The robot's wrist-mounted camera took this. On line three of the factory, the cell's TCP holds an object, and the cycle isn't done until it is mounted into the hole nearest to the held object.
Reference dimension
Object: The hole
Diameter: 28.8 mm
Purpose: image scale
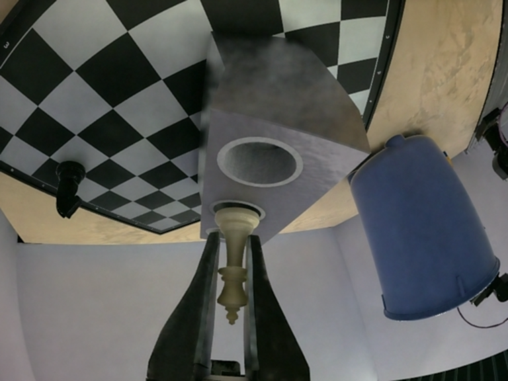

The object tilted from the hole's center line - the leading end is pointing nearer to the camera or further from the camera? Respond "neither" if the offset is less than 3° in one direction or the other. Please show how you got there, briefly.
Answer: If it were straight, the object would be seen about 69° from end-on
It's seen about 67° from end-on
Its rear end leans 69 - 67 = 2° nearer to the camera, so its leading end points further from the camera
Answer: neither
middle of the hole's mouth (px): [237, 212]
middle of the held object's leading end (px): [237, 216]
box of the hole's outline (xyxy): [213, 202, 261, 221]
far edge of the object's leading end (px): [236, 224]
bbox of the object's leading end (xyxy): [215, 207, 259, 224]
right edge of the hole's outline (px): [260, 215]
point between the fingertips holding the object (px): [235, 244]
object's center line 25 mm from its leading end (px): [234, 258]
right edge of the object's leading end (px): [258, 217]
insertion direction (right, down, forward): [0.09, -0.88, 0.47]
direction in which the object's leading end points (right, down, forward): [0.02, -0.87, 0.49]
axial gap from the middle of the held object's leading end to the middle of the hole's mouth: 2.6 mm
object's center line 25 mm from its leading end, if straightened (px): [231, 258]
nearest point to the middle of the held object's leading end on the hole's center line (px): [236, 216]
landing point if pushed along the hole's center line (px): [237, 212]
